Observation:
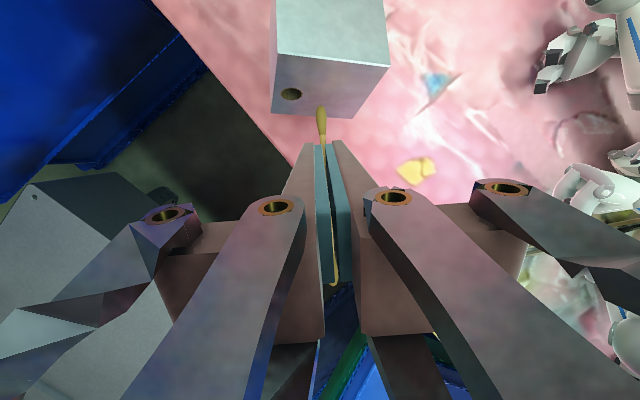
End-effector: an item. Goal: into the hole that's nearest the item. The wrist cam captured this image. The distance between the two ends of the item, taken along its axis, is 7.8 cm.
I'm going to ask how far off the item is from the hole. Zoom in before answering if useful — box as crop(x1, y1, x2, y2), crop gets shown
crop(260, 60, 380, 180)
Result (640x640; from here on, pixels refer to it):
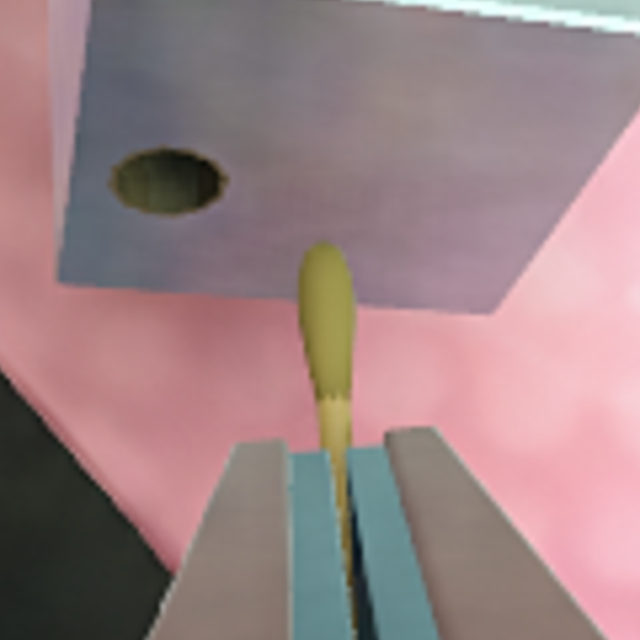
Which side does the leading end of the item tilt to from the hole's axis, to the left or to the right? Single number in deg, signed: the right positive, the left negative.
-1
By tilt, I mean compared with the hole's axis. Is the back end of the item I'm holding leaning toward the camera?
No.
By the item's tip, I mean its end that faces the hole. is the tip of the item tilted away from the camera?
no
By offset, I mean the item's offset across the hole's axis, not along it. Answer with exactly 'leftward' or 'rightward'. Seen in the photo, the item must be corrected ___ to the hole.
leftward
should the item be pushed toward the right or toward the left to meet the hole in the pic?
toward the left
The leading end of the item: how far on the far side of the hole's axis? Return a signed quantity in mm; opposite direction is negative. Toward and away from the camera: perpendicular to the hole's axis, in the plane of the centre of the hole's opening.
4
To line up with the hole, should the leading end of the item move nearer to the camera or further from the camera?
Nearer
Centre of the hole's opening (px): (168, 183)
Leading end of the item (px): (321, 244)
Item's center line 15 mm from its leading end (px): (334, 422)
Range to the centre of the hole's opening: 12.2 cm
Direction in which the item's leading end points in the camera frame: [-0.07, -0.99, 0.07]
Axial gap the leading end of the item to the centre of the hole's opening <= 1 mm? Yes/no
No
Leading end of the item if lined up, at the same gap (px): (170, 224)
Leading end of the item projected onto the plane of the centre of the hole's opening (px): (319, 204)
